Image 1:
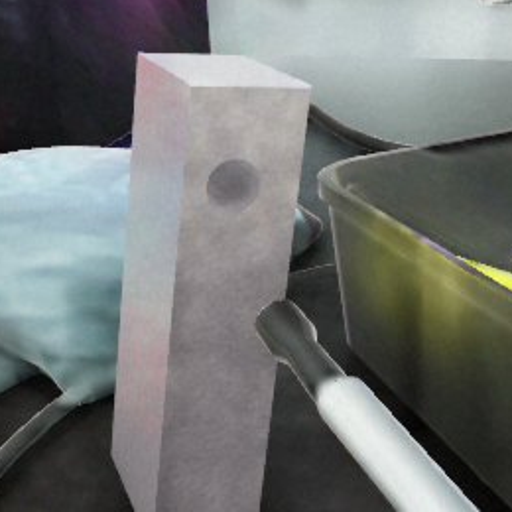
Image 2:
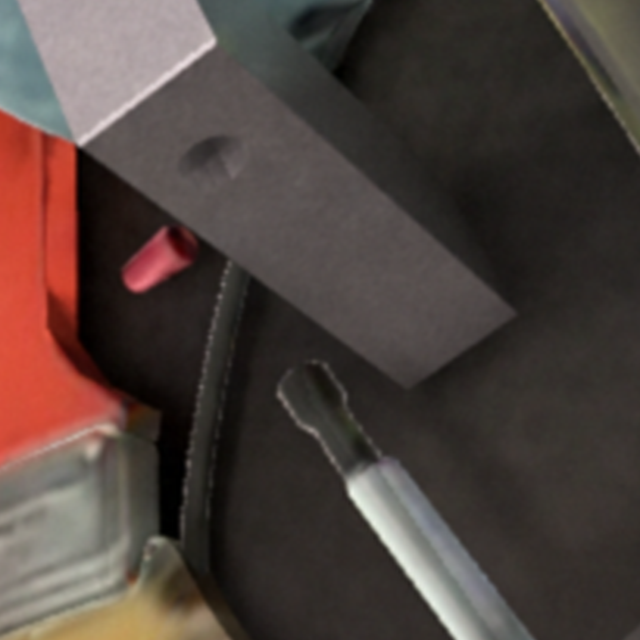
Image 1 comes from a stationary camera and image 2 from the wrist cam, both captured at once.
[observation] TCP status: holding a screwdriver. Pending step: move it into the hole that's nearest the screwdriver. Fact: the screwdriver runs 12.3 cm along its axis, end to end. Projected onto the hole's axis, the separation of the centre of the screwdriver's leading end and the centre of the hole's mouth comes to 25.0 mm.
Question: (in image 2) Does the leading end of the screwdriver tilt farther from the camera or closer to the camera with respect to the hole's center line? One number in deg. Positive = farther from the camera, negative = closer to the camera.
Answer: -9
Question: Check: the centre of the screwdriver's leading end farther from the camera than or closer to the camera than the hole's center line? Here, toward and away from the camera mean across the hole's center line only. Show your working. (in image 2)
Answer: Image 2: leading end at (298, 375), hole at (212, 162)
Image 1: leading end at (273, 316), hole at (233, 186)
Let g be the gap along the axis, d the offset away from image 2's camera, and s the offset to the right in image 2
s ≈ -1.3 mm
In image 2 it looks 25.0 mm out along the axis: 0.76 g + 0.65 d = 25.0
In image 1 it looks 9.2 mm across the axis (down is positive): 0.94 d - 0.33 s = 9.2
Solving: g = 24.9 mm, d = 9.3 mm
=> farther
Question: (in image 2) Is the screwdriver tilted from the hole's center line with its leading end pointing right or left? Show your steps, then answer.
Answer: Leading end at (298, 375)
30 mm back along its center line: (460, 591)
If it were straight, that would be at (404, 604)
The difference has a component of 56.1 px right
At about 9.99 px/mm, that's 56.1 / 9.99 = 5.6 mm
Its back end leans asin(5.6 / 30) = 11° that way, so its leading end points left
=> left
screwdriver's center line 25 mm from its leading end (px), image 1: (402, 469)
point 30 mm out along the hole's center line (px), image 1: (332, 266)
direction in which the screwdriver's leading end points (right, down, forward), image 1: [-0.42, -0.46, 0.78]
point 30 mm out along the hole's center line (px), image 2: (306, 361)
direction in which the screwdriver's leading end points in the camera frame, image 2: [-0.55, -0.69, 0.48]
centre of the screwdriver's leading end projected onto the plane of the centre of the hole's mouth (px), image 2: (223, 214)
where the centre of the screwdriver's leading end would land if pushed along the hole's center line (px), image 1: (202, 241)
